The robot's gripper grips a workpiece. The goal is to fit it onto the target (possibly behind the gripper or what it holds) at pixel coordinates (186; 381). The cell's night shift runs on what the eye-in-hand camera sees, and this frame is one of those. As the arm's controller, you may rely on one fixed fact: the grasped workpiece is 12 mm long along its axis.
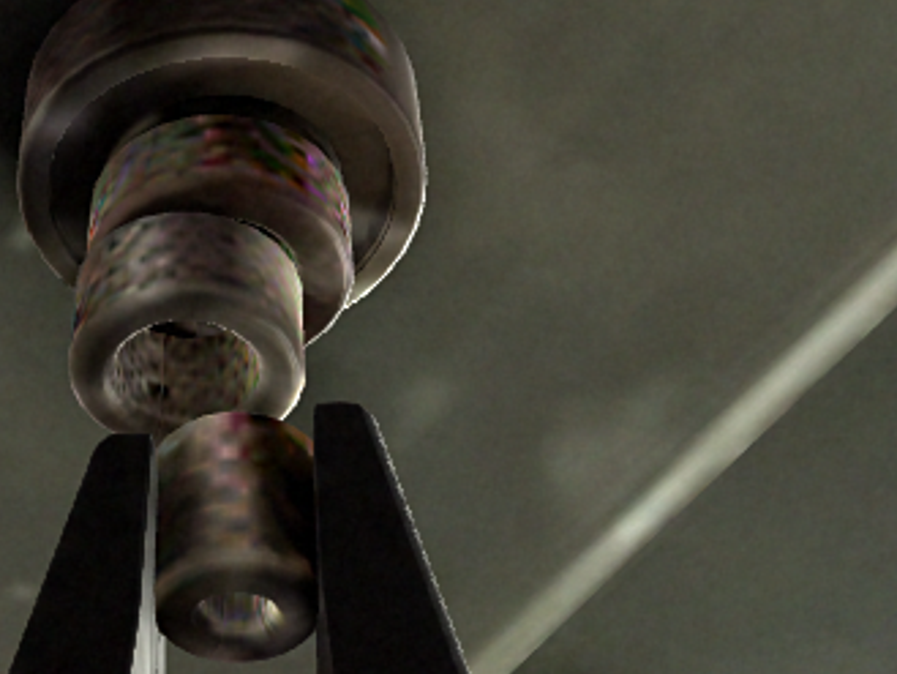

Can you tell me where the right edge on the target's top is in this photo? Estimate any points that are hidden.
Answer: (306, 381)

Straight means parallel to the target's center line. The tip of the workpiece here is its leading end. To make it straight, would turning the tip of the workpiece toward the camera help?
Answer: No

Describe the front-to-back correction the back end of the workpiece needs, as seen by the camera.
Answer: Leaning toward the camera

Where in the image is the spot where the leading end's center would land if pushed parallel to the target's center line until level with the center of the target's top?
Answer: (236, 405)

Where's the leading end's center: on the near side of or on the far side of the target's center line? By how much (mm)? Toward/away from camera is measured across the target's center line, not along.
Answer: Far side, 2 mm

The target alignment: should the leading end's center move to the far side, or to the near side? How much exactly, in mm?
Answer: Near side, 2 mm

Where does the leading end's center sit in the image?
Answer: (237, 457)

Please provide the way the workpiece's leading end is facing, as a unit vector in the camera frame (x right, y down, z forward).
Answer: [0.00, -0.69, 0.72]

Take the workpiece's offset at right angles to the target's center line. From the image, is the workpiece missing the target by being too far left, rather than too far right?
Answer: No

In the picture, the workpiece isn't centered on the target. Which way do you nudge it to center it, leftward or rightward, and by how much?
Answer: Leftward, 3 mm

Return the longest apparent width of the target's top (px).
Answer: 237 px

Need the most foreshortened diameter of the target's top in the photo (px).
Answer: 164 px

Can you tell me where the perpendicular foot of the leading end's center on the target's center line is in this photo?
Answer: (186, 433)

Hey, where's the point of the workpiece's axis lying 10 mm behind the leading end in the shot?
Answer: (238, 587)

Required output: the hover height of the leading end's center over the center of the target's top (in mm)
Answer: 5 mm

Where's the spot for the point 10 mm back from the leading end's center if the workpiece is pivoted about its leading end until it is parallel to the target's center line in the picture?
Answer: (238, 580)

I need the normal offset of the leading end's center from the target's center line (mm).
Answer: 4 mm
